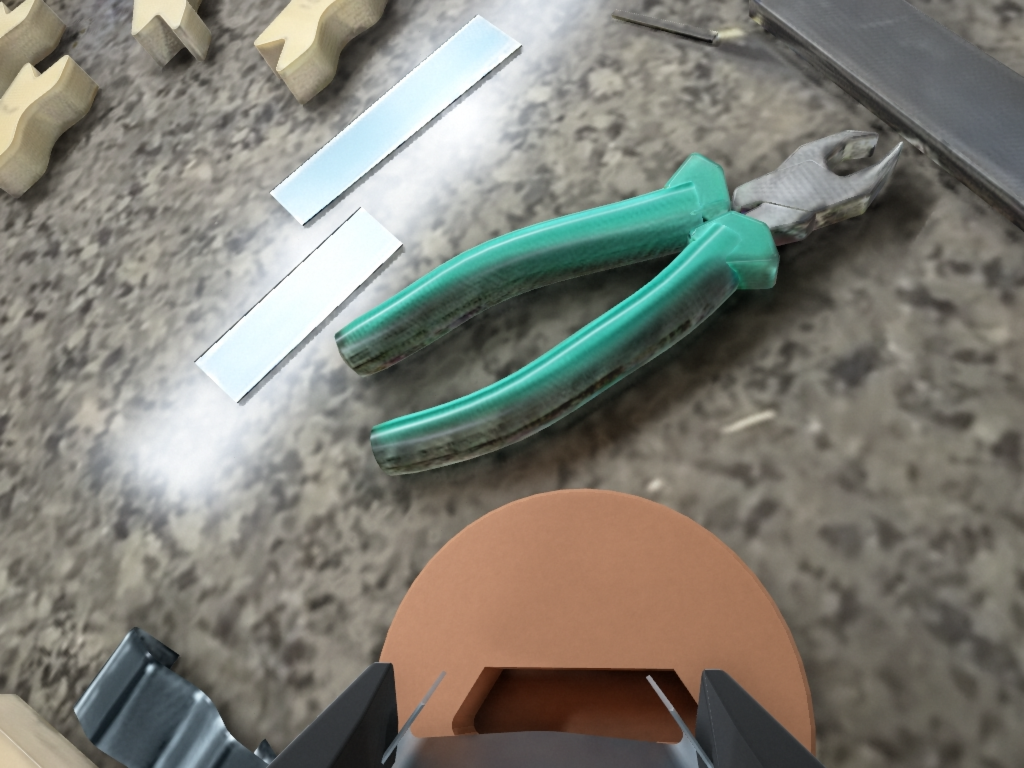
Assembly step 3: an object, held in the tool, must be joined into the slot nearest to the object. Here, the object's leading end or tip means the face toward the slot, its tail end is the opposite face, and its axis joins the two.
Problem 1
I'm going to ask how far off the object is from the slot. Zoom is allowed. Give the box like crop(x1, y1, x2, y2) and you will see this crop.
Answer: crop(310, 198, 880, 768)
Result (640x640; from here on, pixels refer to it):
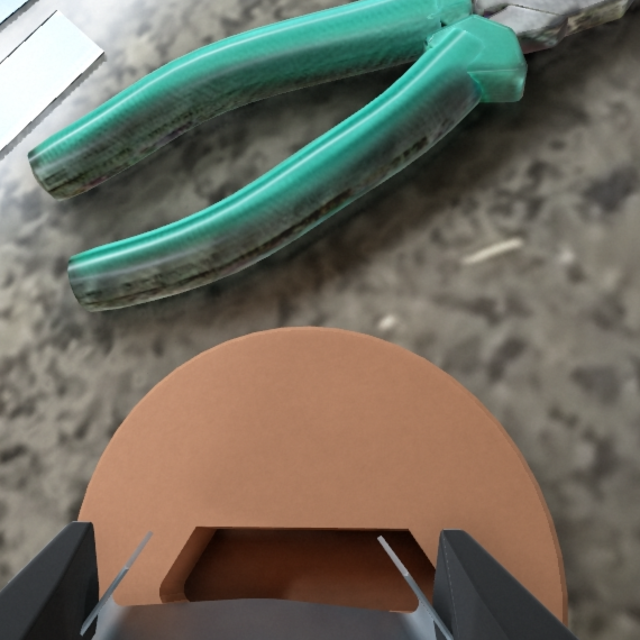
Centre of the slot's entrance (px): [299, 569]
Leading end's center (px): [264, 573]
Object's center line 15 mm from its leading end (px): [264, 601]
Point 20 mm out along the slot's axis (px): [276, 571]
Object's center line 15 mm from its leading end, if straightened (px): [241, 576]
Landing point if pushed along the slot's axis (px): [282, 571]
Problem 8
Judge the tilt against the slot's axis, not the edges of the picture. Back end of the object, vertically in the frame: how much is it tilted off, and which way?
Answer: 12°, down
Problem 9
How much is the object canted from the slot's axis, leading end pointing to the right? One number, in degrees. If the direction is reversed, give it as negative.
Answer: -11
